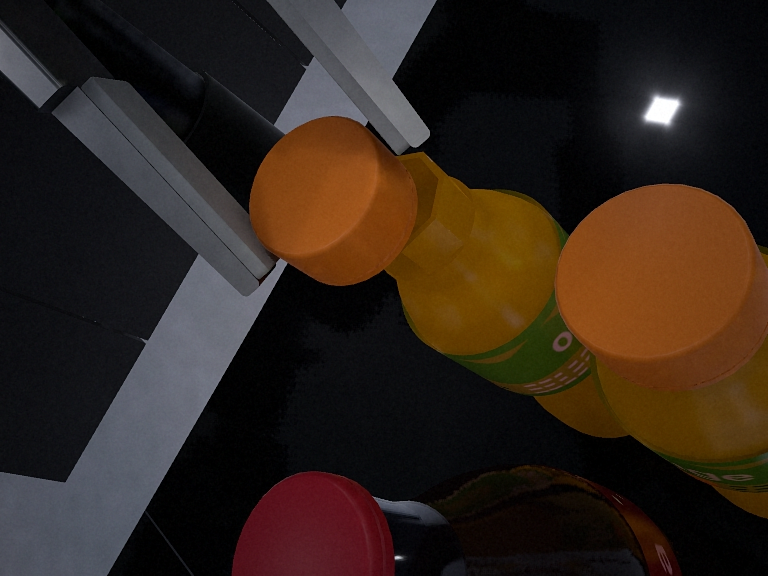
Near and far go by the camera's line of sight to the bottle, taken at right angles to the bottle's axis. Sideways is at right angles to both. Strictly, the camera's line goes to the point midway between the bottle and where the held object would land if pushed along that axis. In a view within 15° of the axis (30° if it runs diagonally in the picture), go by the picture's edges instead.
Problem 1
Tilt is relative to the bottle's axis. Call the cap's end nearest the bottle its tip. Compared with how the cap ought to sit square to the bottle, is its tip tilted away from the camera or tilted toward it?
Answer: Away from the camera
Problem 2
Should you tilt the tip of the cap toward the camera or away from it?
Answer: toward
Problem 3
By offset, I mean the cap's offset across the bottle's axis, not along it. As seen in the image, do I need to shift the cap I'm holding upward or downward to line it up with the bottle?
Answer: upward
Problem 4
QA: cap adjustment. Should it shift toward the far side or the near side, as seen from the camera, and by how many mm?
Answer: Near side, 1.8 mm
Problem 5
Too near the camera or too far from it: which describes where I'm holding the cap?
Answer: Too far from it.
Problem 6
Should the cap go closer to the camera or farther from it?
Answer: Closer
